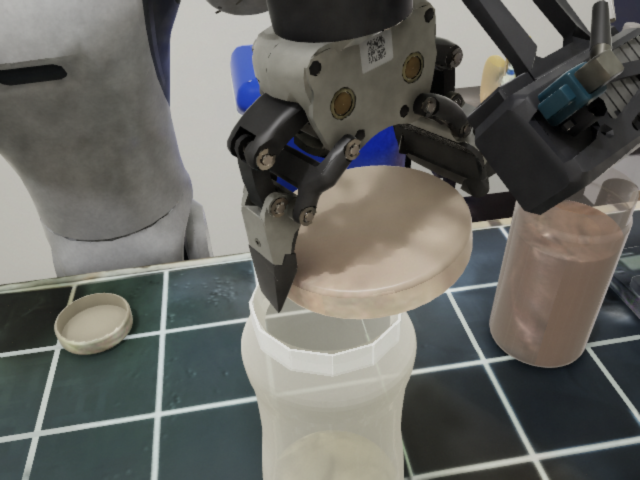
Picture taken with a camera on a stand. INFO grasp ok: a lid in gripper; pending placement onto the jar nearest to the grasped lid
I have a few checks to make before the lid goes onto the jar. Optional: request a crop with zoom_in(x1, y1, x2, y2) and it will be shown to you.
zoom_in(170, 90, 540, 460)
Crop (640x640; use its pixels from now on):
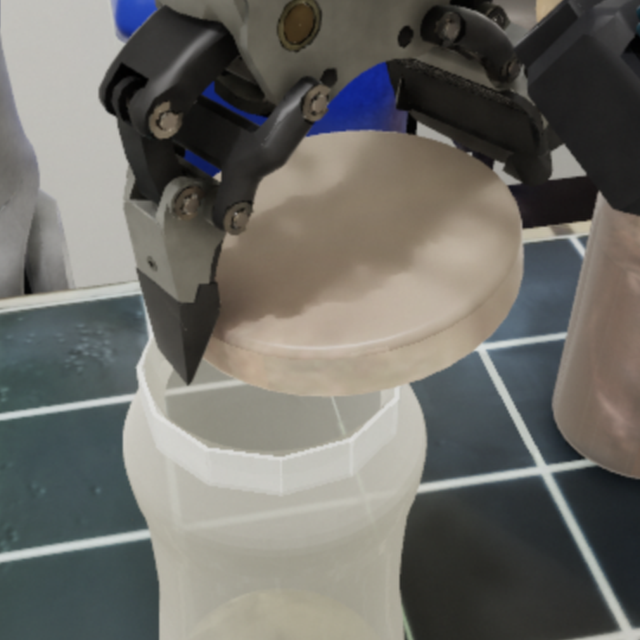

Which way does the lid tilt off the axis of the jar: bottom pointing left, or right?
Right

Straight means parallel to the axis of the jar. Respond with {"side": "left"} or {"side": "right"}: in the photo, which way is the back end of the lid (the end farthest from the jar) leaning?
{"side": "left"}

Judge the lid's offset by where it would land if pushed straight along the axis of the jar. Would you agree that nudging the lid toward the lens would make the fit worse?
No

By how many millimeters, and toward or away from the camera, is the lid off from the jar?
26.1 mm away from the camera.

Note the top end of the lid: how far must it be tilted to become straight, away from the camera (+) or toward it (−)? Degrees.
2.4°

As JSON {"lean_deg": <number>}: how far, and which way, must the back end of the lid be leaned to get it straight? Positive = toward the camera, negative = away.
{"lean_deg": -2.4}
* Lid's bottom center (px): (342, 271)
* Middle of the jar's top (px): (271, 358)
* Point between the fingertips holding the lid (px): (346, 284)
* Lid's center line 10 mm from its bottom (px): (339, 245)
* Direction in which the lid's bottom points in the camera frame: [0.16, 0.77, 0.62]
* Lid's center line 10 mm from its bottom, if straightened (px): (343, 244)
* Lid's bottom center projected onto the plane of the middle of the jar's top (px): (342, 302)
